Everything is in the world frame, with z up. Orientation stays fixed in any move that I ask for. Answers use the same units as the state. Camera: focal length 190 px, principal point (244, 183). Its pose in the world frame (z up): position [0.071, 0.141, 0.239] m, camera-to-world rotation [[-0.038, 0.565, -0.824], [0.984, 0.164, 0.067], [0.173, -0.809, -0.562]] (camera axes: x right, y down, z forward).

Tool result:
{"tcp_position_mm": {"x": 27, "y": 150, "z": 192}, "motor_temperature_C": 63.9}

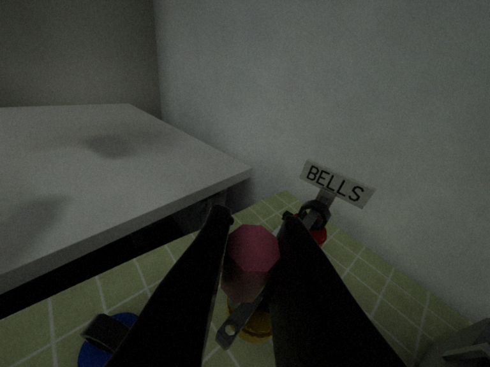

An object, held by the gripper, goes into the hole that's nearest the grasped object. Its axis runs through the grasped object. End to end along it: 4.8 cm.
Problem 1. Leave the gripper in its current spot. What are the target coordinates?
{"x": 27, "y": 150, "z": 192}
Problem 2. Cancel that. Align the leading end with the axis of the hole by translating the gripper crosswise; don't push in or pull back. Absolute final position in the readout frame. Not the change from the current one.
{"x": 26, "y": 153, "z": 192}
